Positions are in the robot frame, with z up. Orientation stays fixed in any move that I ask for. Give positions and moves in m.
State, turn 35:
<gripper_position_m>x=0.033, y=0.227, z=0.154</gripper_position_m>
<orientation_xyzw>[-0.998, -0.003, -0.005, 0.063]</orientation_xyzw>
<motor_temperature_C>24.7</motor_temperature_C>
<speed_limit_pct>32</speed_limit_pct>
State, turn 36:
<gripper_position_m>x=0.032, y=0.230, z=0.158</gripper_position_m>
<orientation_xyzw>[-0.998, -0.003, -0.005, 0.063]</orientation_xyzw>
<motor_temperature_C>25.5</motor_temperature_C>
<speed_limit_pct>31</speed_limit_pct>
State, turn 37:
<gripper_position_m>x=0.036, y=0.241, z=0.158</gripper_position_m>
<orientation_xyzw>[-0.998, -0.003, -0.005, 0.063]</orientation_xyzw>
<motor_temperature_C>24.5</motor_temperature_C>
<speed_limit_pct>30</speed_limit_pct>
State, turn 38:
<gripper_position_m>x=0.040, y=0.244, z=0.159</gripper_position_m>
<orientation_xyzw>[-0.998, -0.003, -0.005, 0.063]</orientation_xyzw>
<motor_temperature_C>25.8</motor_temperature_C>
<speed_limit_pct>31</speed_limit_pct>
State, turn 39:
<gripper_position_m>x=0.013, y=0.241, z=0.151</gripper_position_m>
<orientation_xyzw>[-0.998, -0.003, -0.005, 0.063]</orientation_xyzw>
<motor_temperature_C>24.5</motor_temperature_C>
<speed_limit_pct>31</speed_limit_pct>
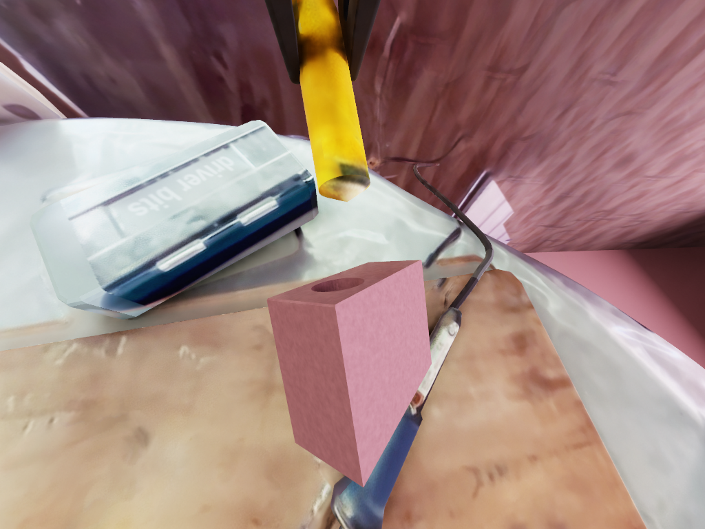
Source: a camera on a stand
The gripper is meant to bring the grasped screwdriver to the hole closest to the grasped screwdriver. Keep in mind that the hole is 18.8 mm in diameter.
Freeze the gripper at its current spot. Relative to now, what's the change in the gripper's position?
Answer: x=0.000, y=0.000, z=0.000
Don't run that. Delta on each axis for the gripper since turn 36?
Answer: x=-0.019, y=0.011, z=-0.007
